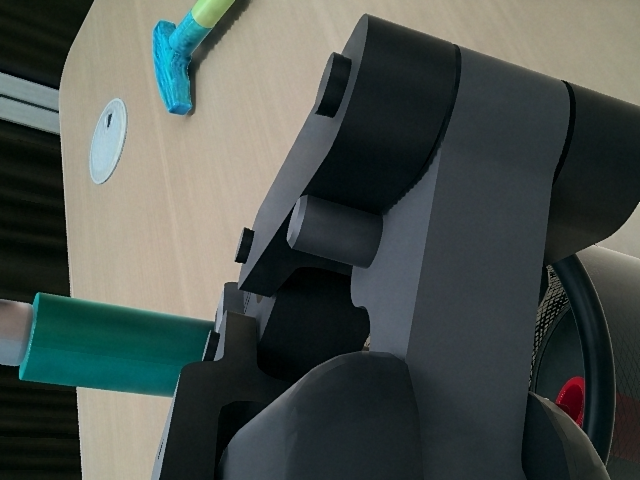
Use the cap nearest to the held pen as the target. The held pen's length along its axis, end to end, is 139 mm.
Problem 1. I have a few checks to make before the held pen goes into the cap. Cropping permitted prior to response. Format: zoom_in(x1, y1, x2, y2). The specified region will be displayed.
zoom_in(500, 330, 640, 470)
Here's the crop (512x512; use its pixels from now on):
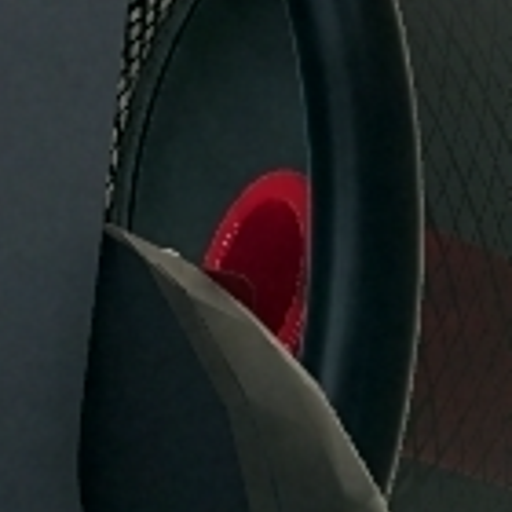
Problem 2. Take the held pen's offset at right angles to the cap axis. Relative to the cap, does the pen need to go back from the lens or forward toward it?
Back from the lens, 7.3 mm.
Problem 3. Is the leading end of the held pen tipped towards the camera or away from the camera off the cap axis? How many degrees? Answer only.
18° away
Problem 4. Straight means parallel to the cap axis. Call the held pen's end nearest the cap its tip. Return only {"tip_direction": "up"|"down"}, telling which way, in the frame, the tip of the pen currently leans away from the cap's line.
{"tip_direction": "up"}
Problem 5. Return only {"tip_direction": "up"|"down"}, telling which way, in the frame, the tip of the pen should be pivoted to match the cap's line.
{"tip_direction": "down"}
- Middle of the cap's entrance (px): (252, 282)
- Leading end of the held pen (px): (247, 300)
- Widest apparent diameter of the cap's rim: 174 px
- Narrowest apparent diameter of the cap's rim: 81 px
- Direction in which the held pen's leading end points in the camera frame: [0.89, 0.20, 0.40]
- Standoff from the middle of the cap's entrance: 3.5 mm
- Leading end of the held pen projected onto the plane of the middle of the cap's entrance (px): (293, 317)
